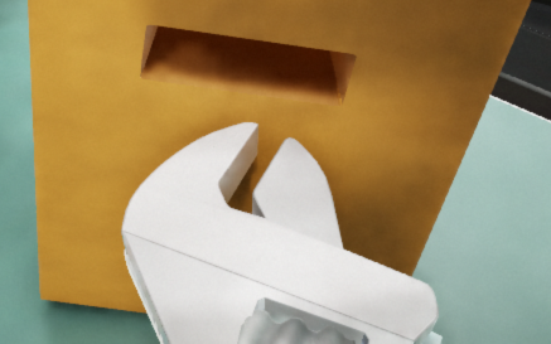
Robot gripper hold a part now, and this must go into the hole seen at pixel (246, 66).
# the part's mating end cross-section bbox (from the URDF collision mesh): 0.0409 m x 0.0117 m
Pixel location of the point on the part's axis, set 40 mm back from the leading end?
(237,324)
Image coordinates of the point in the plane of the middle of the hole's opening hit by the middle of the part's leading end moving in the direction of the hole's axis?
(243,130)
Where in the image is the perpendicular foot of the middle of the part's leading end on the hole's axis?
(246,72)
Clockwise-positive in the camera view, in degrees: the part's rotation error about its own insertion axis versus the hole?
-8°
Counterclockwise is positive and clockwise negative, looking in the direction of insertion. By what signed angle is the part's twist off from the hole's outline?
+8°
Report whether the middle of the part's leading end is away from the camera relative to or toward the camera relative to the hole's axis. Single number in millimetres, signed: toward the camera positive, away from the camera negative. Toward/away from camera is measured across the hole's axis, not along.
-15.3
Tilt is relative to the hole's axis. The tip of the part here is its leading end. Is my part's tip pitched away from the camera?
No.
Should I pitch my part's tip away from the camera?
Yes.
